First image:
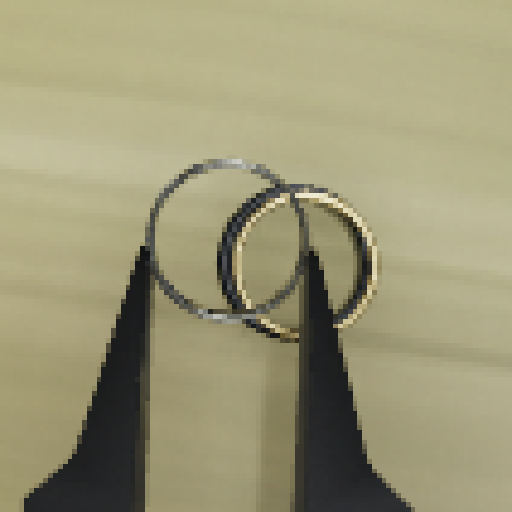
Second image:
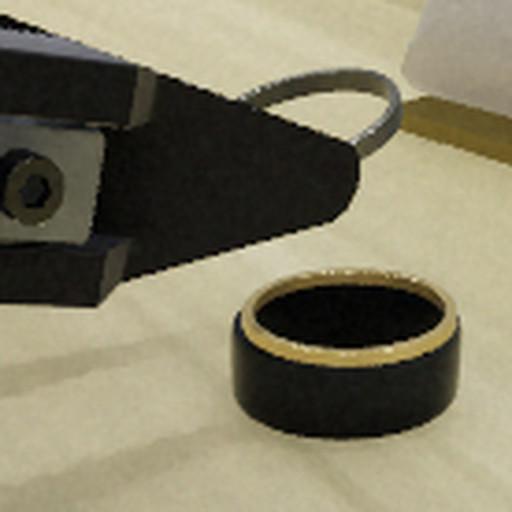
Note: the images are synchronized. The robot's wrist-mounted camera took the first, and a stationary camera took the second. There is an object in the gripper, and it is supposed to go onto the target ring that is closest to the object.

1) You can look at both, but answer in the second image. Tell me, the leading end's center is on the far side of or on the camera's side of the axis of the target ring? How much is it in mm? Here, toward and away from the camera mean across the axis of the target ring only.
far side, 10.7 mm
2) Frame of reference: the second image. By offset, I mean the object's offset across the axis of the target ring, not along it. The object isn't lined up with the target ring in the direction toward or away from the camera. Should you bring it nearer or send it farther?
Nearer
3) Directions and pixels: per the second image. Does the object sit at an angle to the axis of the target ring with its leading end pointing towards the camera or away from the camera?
away
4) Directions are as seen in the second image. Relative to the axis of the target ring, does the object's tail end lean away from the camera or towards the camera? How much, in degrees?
towards, 8°
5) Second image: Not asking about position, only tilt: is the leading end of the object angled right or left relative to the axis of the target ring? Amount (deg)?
right, 12°
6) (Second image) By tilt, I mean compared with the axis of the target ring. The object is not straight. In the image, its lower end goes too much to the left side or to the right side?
right
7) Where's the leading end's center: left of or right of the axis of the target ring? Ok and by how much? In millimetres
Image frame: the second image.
left, 5.0 mm
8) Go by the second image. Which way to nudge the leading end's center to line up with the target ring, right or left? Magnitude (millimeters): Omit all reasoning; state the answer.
right, 5.0 mm
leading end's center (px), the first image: [227, 239]
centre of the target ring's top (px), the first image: [306, 265]
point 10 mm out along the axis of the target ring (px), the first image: [313, 261]
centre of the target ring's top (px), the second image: [348, 306]
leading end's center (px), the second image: [300, 138]
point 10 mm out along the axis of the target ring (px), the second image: [350, 210]
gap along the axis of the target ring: 14.0 mm
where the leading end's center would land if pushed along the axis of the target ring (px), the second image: [300, 267]
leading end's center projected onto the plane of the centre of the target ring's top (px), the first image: [226, 246]
